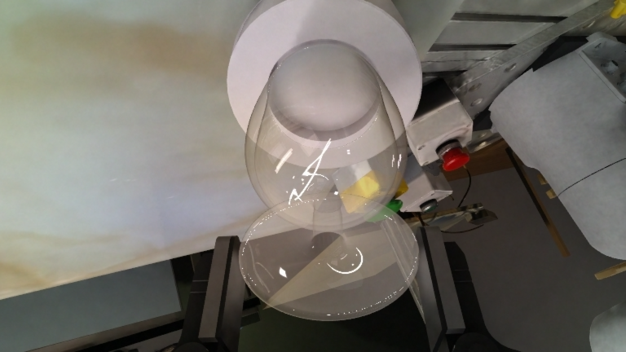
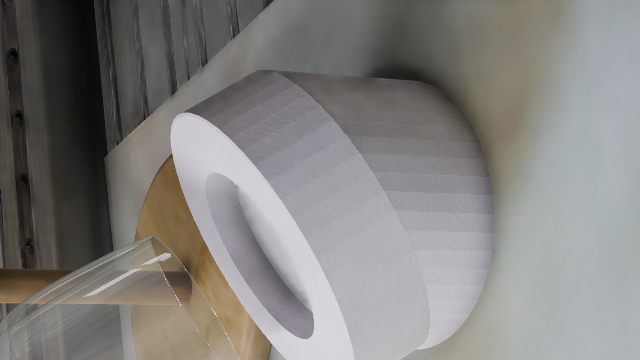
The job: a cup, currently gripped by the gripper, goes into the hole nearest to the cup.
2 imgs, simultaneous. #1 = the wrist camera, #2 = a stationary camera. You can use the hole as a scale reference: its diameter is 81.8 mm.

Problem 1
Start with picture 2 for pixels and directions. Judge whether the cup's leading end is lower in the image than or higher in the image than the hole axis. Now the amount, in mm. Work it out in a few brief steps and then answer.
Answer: Leading end at (196, 306), hole at (258, 256)
Gap along the axis ≈ 31.5 mm
Pushed straight in, it lands at (257, 269)
Its miss has a component of 10.9 px down in the image
Scale that way ≈ 2.33 px/mm
Offset = 10.9 / 2.33 = 4.7 mm
Final answer: lower, 4.7 mm
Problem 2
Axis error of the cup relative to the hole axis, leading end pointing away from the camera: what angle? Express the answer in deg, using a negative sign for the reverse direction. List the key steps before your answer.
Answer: Leading end at (196, 306)
30 mm back along its center line: (137, 344)
If it were straight, that would be at (137, 342)
The difference has a component of 1.2 px away from the camera
At about 0.47 px/mm, that's 1.2 / 0.47 = 2.6 mm
Its rear end leans asin(2.6 / 30) = 5° that way, so its leading end points toward the camera
Final answer: -5
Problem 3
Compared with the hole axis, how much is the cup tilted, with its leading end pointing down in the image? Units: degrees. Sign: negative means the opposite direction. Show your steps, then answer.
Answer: Leading end at (196, 306)
30 mm back along its center line: (137, 344)
If it were straight, that would be at (137, 342)
The difference has a component of 1.8 px down in the image
At about 2.37 px/mm, that's 1.8 / 2.37 = 0.8 mm
Its rear end leans asin(0.8 / 30) = 2° that way, so its leading end points up in the image
Final answer: -2
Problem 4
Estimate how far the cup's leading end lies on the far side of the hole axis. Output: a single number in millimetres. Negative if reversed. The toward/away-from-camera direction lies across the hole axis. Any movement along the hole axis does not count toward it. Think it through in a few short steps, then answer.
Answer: Picture 2: leading end at (196, 306), hole at (258, 256)
Picture 1: leading end at (324, 101), hole at (324, 94)
Let g be the gap along the axis, d the offset away from picture 2's camera, and s the offset downward in picture 2
s ≈ 4.7 mm
In picture 2 it looks 33.6 mm out along the axis: 0.96 g + 0.27 d = 33.6
In picture 1 it looks 4.0 mm out along the axis: 0.49 g - 0.81 d - 0.32 s = 4.0
Solving: g = 31.5 mm, d = 12.3 mm
Final answer: 12.3
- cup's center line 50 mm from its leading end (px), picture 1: (325, 141)
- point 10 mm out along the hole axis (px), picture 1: (324, 102)
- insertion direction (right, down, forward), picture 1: [0.02, -0.65, 0.76]
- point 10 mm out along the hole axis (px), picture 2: (239, 268)
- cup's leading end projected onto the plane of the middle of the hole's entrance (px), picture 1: (324, 78)
